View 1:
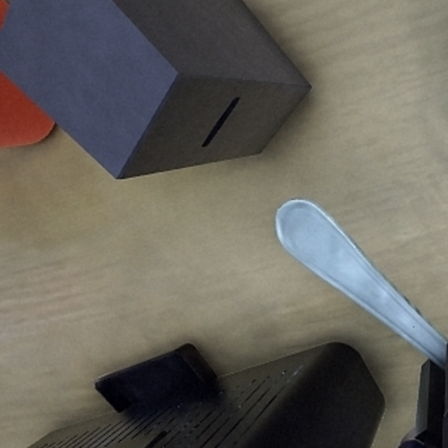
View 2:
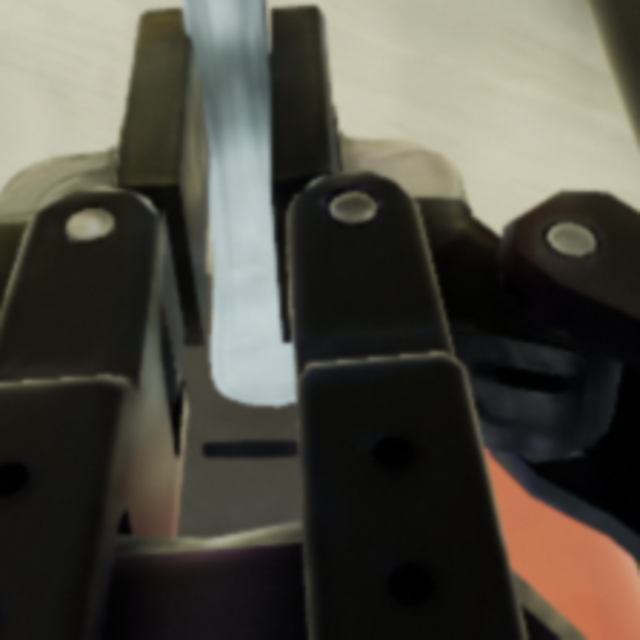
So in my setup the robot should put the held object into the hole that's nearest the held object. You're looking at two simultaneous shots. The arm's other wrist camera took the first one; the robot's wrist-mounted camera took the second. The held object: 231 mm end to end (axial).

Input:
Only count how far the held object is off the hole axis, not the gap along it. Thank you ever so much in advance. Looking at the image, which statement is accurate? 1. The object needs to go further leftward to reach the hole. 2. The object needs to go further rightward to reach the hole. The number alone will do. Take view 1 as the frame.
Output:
2

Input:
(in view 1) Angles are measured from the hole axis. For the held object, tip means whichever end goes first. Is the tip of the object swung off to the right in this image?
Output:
No.

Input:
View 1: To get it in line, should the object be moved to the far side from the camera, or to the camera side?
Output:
To the far side from the camera, 6.3 mm.

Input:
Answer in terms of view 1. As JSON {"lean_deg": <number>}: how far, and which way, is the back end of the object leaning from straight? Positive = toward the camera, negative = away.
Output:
{"lean_deg": 8}

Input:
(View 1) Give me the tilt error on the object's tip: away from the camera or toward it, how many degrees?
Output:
Away from the camera, 8°
